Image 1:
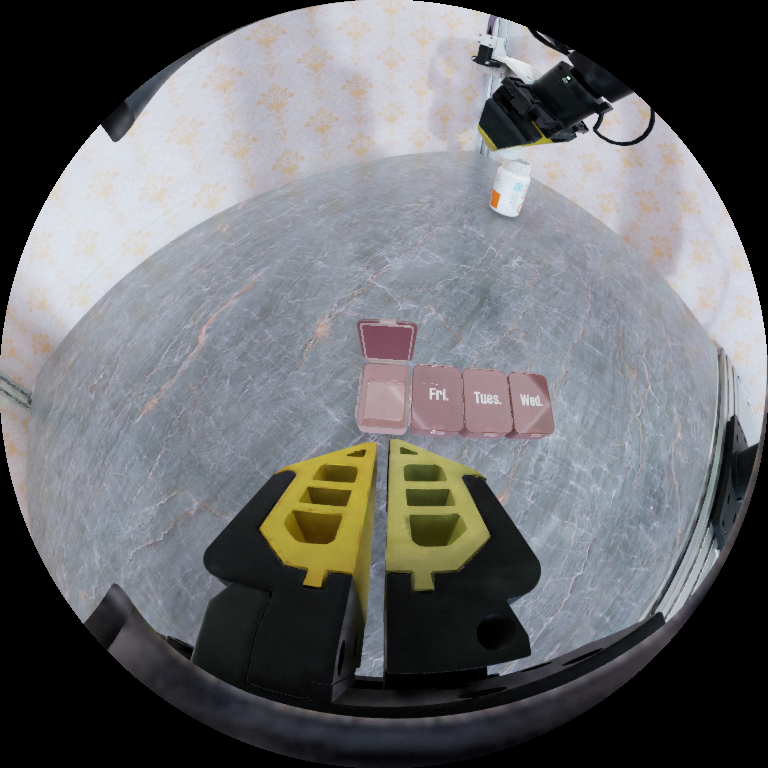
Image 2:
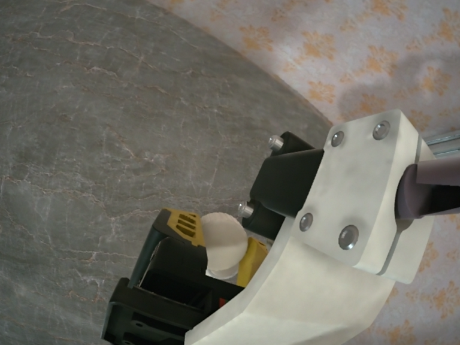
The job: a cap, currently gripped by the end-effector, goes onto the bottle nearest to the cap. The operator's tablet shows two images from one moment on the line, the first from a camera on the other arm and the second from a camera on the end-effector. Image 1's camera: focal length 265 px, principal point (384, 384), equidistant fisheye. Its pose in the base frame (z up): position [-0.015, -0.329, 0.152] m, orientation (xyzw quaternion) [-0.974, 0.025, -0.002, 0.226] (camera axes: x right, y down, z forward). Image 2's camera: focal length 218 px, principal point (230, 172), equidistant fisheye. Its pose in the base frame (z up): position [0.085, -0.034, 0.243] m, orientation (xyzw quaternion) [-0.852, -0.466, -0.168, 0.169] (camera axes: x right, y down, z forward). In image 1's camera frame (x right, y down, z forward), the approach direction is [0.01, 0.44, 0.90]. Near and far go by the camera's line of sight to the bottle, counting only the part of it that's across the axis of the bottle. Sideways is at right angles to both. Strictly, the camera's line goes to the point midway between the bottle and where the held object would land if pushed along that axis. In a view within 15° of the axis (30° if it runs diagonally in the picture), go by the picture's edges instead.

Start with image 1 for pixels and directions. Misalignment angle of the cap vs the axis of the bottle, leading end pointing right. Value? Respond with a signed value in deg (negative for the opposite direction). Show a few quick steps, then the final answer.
Leading end at (502, 149)
10 mm back along its center line: (505, 144)
If it were straight, that would be at (504, 142)
The difference has a component of 1.9 px right
At about 0.85 px/mm, that's 1.9 / 0.85 = 2.2 mm
Its tail end leans asin(2.2 / 10) = 13° that way, so its leading end points left
Final answer: -13
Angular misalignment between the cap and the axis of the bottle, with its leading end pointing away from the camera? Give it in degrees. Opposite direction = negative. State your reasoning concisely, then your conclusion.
If it were straight, the cap would be seen about 80° from end-on
It's seen about 65° from end-on
Its tail end leans 80 - 65 = 15° closer to the camera, so its leading end points farther from the camera
Final answer: +15
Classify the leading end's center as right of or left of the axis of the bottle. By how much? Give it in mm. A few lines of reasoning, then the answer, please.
Leading end at (502, 149), bottle at (518, 159)
Gap along the axis ≈ 8.6 mm
Pushed straight on, it lands at (501, 155)
Its miss has a component of 17.8 px left
Scale that way ≈ 0.82 px/mm
Offset = 17.8 / 0.82 = 21.7 mm
Final answer: left, 21.7 mm
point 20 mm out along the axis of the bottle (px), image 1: (521, 146)
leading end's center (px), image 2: (216, 238)
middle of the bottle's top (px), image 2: (225, 259)
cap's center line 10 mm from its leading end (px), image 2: (218, 243)
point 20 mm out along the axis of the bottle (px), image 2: (237, 265)
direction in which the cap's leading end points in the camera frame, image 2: [-0.21, -0.12, 0.97]
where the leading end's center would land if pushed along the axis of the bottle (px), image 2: (212, 236)
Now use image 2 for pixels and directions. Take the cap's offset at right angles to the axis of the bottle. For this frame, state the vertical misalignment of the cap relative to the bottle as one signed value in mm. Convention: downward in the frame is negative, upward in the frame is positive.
+12.9 mm
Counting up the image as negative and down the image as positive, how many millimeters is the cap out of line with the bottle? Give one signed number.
-12.9 mm
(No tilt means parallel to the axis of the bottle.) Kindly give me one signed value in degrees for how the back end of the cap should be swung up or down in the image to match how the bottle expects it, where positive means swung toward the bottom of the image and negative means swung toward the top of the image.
-20°
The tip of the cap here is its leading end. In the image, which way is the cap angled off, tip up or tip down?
Tip up
